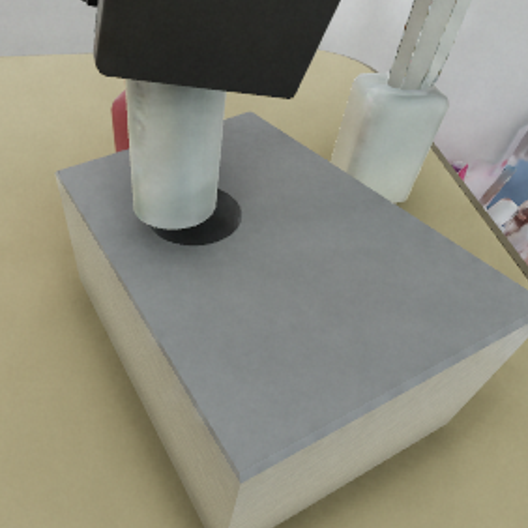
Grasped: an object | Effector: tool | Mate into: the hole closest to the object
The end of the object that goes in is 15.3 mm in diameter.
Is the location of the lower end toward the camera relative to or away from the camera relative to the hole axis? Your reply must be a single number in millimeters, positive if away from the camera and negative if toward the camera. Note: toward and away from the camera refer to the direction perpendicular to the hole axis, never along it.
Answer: -2.6

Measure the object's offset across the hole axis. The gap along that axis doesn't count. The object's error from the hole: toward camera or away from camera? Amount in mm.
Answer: Toward camera, 2.6 mm.

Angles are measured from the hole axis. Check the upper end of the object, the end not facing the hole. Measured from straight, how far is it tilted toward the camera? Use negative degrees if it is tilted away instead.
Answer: -3°

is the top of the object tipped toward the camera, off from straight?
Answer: no
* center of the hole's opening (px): (192, 212)
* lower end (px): (174, 210)
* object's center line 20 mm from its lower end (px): (174, 106)
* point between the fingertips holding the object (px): (171, 12)
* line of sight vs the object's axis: 54°
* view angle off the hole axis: 51°
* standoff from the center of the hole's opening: 2.6 mm
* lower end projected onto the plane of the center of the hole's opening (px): (174, 221)
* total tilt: 3°
